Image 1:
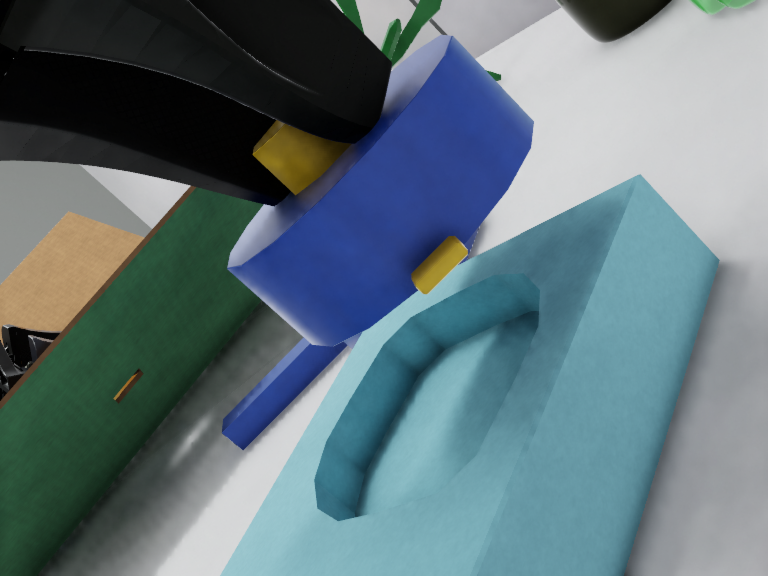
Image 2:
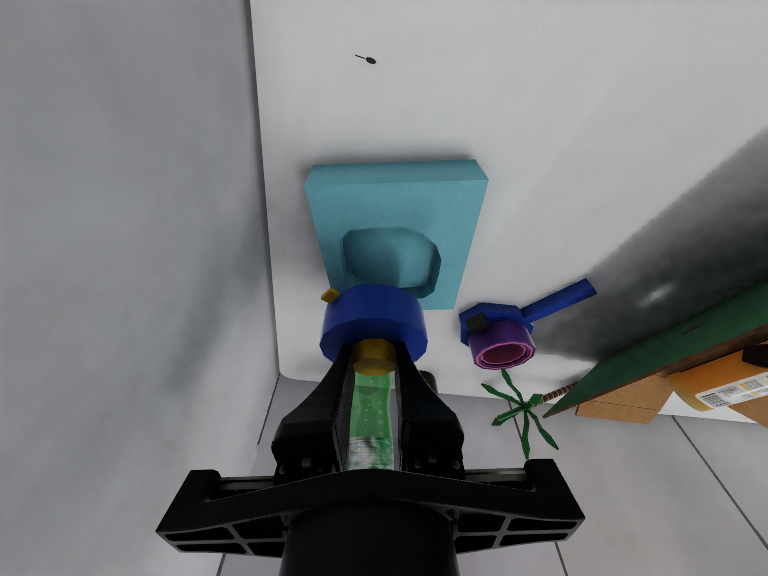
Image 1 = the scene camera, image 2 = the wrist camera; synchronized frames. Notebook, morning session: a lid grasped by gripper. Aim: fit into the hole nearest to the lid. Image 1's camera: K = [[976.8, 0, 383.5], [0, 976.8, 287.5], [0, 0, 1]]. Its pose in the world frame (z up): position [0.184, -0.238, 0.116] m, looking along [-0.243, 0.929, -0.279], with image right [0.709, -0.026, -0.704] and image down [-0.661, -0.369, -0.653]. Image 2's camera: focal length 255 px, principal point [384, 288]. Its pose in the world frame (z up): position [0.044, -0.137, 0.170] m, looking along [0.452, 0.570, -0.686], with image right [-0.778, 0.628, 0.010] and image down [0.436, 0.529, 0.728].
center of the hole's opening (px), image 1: [421, 389]
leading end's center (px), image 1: [417, 229]
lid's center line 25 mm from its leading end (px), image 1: [340, 154]
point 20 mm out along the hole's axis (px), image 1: [361, 335]
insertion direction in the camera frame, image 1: [0.70, 0.65, 0.28]
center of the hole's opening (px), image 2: [391, 268]
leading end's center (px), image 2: [374, 316]
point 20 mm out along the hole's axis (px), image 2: [392, 288]
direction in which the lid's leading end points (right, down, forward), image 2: [-0.02, -0.74, 0.67]
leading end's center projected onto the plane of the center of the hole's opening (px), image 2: [374, 290]
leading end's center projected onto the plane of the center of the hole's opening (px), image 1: [493, 303]

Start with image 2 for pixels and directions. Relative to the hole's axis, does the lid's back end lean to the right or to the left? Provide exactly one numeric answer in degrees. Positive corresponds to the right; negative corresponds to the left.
1

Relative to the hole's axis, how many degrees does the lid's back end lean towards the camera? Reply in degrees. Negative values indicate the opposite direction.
-1

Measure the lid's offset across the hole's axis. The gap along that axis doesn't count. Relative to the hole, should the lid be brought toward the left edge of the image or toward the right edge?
It should be brought toward the right edge.

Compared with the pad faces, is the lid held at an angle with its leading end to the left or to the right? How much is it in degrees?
0°

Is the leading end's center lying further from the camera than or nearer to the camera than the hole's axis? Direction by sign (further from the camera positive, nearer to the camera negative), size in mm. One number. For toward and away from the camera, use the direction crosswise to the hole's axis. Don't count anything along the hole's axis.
24

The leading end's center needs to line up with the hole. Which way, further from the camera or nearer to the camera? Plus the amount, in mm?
nearer, 24 mm
